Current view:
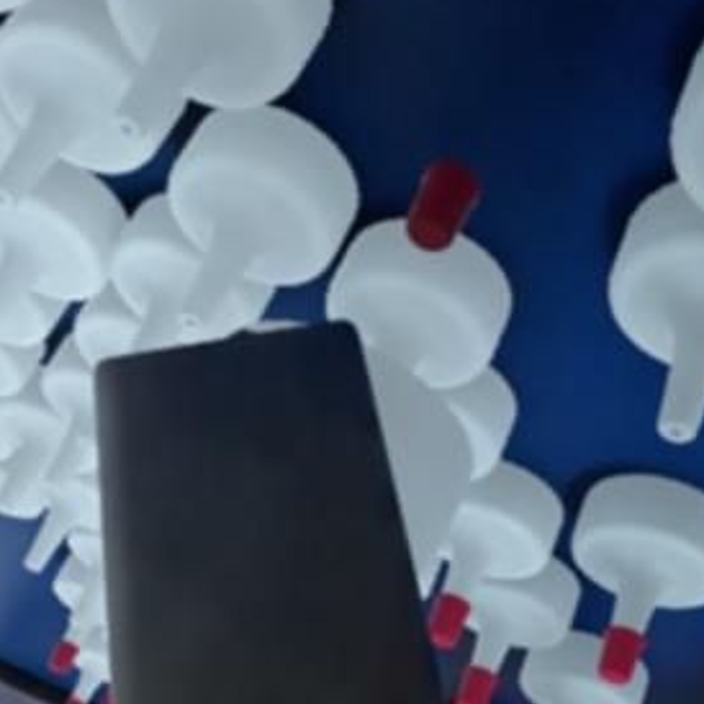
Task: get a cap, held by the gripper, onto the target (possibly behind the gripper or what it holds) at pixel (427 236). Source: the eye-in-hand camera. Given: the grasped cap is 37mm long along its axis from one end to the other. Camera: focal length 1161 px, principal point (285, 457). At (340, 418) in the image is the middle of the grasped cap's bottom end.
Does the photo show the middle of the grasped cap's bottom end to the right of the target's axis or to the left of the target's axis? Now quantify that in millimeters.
0 mm

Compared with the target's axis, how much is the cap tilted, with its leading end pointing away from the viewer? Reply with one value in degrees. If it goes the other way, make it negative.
-1

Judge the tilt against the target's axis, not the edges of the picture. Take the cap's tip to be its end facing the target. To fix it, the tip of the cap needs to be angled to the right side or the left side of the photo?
It needs to be angled to the left side.

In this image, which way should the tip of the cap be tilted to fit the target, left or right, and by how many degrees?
Left, 3 degrees

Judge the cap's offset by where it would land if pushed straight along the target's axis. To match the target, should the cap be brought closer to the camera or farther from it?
Farther

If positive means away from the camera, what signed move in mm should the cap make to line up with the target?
+4 mm

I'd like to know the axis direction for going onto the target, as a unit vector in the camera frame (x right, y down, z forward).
[0.39, -0.79, 0.47]

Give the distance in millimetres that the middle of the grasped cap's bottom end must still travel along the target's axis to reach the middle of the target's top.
34 mm

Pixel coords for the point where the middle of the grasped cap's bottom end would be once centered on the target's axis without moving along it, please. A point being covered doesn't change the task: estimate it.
(332, 433)

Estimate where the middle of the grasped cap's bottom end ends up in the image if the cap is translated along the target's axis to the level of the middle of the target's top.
(436, 218)
